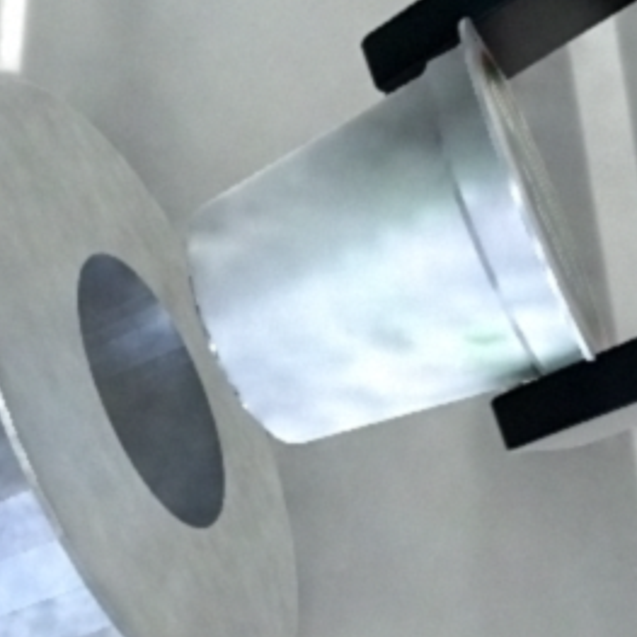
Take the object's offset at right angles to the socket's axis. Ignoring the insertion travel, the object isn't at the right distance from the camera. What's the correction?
Bring it closer to the camera.

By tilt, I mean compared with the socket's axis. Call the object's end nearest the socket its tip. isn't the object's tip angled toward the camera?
no

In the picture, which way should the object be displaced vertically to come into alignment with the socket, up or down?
Down

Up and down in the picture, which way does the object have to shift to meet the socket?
Down

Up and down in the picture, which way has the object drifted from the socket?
Up
